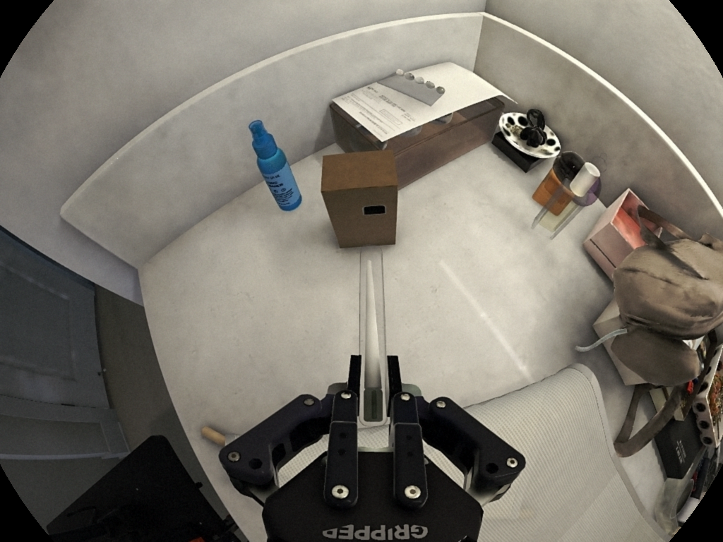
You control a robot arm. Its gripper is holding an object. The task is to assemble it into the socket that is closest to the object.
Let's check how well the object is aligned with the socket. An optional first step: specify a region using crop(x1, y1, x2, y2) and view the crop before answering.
crop(270, 200, 430, 360)
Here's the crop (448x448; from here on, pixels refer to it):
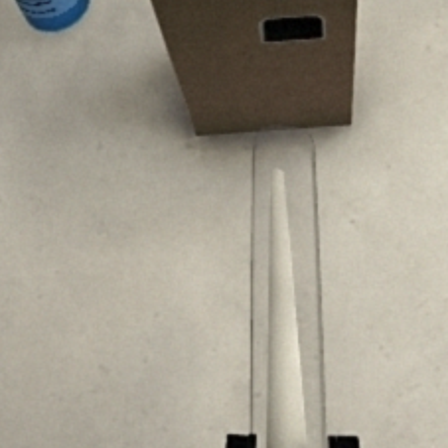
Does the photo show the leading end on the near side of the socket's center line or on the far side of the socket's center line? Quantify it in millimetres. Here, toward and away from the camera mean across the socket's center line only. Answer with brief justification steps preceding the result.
Leading end at (282, 133), socket at (292, 29)
Gap along the axis ≈ 32.4 mm
Pushed straight in, it lands at (277, 44)
Its miss has a component of 14.2 px to the far side
Scale that way ≈ 1.78 px/mm
Offset = 14.2 / 1.78 = 8.0 mm
So: Far side, 8.0 mm
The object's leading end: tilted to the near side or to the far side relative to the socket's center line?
Far side
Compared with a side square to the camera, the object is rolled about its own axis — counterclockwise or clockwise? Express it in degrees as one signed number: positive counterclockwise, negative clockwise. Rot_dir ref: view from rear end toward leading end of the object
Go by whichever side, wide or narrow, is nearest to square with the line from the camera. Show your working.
Across its leading end, its midline runs from (260, 132) to (304, 134)
Square to the camera, that would run from (260, 134) to (304, 133)
So it's rolled about 7° clockwise
So: -7
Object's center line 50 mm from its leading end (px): (285, 282)
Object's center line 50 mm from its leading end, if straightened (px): (291, 294)
